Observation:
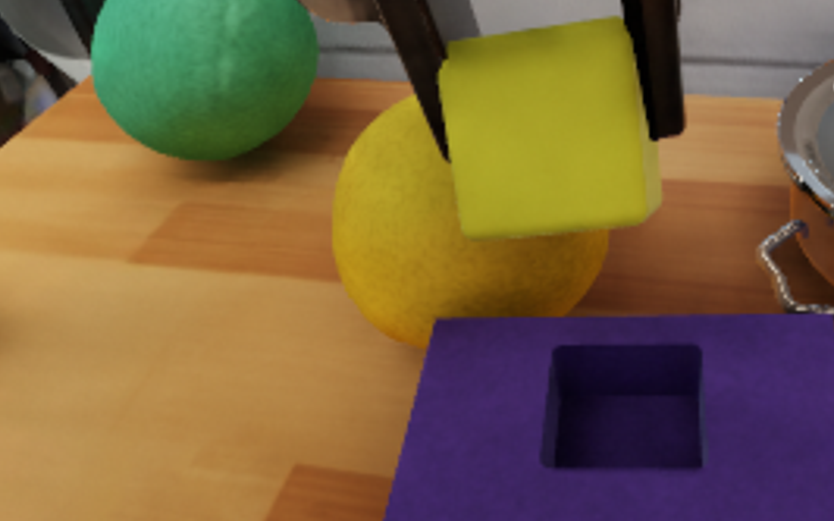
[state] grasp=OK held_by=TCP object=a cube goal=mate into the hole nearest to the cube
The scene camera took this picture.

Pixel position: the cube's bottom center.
x=570, y=225

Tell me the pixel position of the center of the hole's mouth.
x=624, y=402

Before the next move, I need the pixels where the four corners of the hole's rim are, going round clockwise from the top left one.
x=552, y=345, x=701, y=343, x=709, y=469, x=538, y=468

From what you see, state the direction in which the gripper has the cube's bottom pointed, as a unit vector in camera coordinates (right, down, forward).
[0.11, 0.96, 0.26]

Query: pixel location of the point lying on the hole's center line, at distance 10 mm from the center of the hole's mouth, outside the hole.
x=622, y=367

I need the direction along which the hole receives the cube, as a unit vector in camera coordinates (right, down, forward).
[0.07, 0.66, 0.75]

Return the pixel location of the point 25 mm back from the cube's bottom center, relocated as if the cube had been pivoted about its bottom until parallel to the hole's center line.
x=555, y=86

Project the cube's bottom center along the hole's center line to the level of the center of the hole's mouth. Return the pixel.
x=585, y=360

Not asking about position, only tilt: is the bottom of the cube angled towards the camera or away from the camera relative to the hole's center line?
towards

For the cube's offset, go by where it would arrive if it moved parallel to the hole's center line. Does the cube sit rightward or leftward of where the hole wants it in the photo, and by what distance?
Leftward, 7.0 mm

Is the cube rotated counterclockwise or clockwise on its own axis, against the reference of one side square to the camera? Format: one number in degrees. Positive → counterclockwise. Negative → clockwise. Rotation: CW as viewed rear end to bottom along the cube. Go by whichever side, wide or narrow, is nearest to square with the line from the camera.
-12

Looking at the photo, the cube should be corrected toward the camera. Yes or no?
Yes

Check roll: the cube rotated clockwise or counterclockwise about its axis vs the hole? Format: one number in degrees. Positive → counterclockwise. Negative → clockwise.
-4
